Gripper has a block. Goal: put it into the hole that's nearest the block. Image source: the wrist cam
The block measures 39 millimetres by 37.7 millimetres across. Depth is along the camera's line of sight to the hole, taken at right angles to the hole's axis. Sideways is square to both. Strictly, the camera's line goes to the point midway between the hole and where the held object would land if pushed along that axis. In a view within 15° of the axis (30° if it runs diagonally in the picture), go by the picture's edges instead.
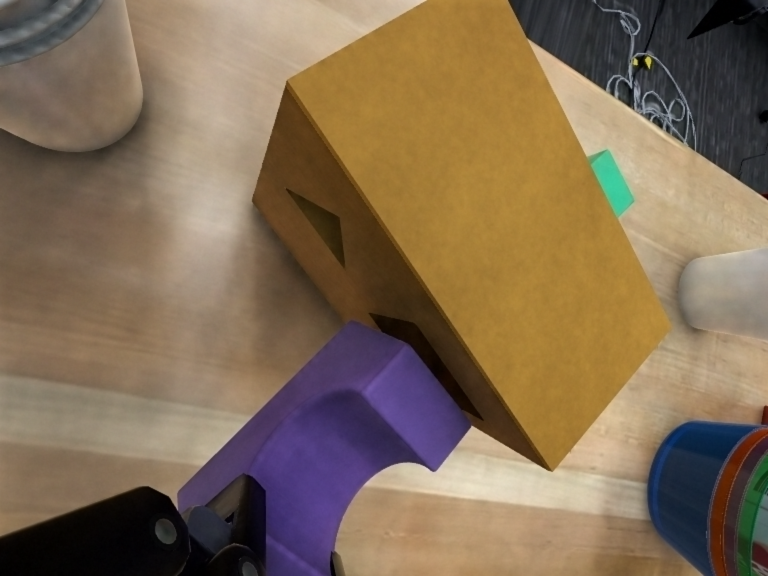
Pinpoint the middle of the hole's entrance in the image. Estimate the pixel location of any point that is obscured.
(420, 361)
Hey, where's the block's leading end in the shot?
(408, 367)
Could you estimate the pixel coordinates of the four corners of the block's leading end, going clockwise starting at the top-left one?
(351, 317), (409, 342), (475, 425), (407, 384)
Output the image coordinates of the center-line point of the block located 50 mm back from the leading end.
(296, 492)
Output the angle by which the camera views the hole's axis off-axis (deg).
77°
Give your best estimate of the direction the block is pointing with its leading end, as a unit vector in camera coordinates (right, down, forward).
[0.68, -0.68, 0.29]
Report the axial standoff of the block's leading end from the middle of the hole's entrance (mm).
5.0 mm
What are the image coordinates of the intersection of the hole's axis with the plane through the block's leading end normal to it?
(409, 371)
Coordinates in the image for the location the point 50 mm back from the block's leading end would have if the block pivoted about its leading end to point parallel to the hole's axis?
(286, 481)
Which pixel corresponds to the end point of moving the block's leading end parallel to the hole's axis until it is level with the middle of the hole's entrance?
(419, 357)
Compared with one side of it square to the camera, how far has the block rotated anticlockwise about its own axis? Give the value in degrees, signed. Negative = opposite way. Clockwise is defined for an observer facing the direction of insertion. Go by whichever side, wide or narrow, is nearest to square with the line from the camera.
-35
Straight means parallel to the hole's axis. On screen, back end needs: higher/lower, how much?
Higher, 5°
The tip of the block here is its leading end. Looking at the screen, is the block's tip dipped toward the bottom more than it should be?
No
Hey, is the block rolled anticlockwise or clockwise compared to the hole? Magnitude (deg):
Clockwise, 8°
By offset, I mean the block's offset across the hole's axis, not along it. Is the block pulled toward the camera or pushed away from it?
pulled
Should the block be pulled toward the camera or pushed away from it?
pushed
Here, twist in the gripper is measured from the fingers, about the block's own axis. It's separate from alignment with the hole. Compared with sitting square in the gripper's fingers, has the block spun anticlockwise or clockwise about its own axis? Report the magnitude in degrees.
Clockwise, 9°
